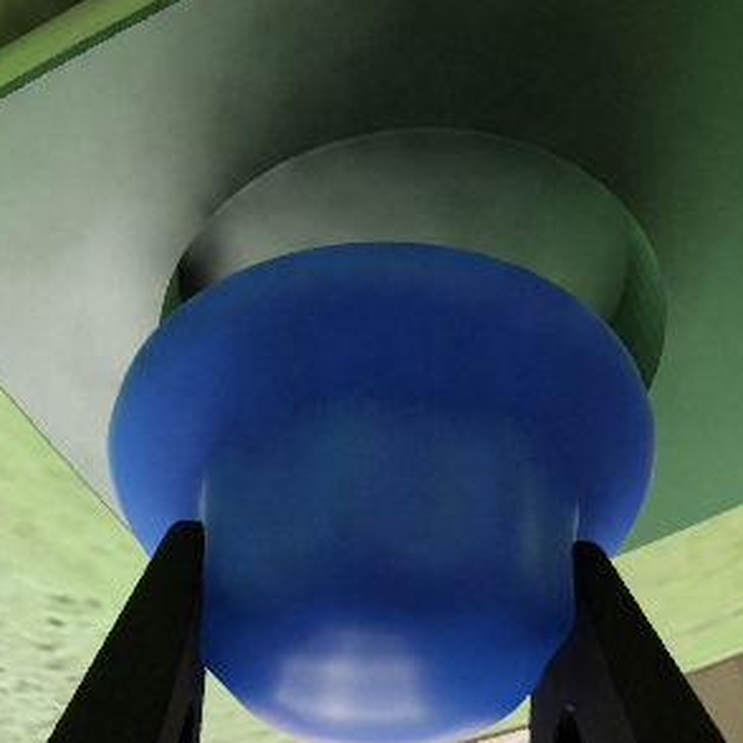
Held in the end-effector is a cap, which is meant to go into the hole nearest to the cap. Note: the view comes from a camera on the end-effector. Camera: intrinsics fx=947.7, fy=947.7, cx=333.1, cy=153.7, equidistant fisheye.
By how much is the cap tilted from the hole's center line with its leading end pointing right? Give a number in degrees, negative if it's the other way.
2.4
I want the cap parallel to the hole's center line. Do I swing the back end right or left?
Right
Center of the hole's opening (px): [416, 362]
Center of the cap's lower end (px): [381, 470]
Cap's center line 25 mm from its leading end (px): [382, 674]
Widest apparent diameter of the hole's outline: 510 px
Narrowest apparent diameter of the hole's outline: 398 px
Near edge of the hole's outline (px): [396, 129]
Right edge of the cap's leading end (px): [649, 444]
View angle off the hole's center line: 39.4 degrees
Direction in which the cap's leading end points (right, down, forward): [0.04, -0.45, 0.89]
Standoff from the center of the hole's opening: 16 mm
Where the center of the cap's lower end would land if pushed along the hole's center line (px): [375, 371]
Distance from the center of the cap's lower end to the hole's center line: 5 mm
